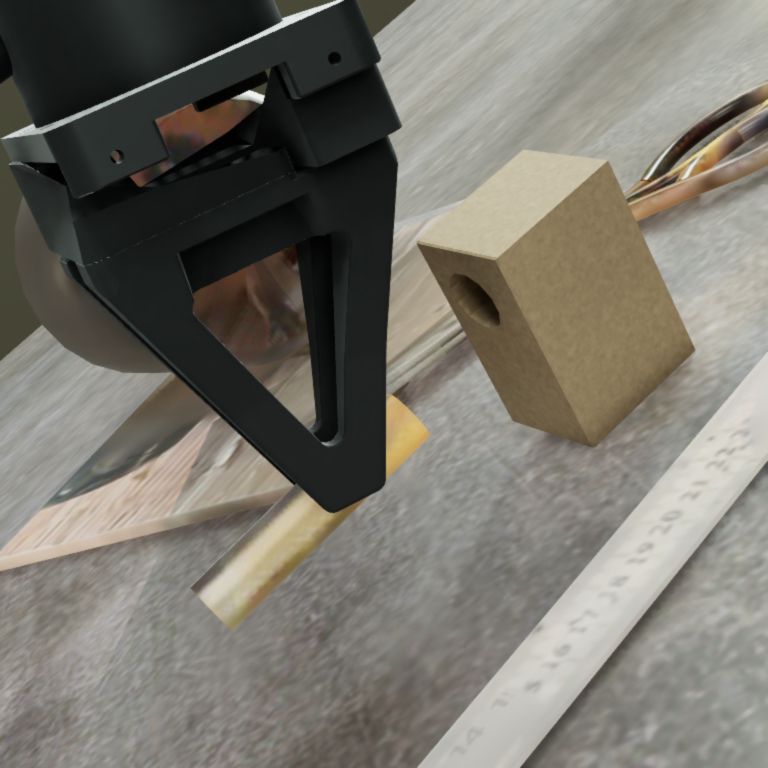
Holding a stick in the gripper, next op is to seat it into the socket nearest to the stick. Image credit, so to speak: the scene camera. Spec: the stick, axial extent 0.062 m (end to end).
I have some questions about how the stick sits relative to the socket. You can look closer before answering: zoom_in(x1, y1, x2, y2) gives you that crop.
zoom_in(270, 200, 660, 590)
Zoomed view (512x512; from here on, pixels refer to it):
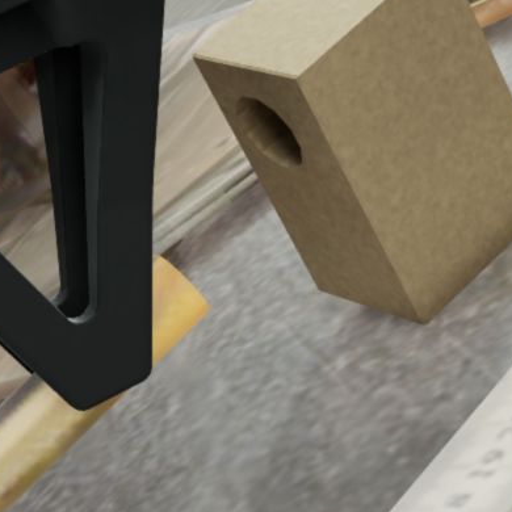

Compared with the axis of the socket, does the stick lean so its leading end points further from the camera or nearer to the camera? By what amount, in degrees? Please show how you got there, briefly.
If it were straight, the stick would be seen about 70° from end-on
It's seen about 82° from end-on
Its rear end leans 82 - 70 = 12° further from the camera, so its leading end points nearer to the camera
Answer: Nearer, 12°

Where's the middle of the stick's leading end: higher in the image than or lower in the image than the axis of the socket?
Lower

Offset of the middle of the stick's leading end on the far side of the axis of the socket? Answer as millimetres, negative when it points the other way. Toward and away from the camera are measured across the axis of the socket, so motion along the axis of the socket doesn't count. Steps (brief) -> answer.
Leading end at [182, 281], socket at [268, 132]
Gap along the axis ≈ 32.3 mm
Pushed straight in, it lands at [308, 167]
Its miss has a component of 6.9 px nearer to the camera
Scale that way ≈ 2.29 px/mm
Offset = 6.9 / 2.29 = 3.0 mm
Answer: -3.0

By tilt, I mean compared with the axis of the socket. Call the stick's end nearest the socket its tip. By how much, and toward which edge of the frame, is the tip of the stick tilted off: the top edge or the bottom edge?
3° toward the top edge

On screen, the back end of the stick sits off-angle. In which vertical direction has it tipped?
Down
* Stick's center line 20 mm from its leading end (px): [99, 362]
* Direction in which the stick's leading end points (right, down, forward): [0.71, -0.69, 0.14]
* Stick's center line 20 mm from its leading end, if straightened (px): [99, 356]
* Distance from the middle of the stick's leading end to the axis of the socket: 9.9 mm
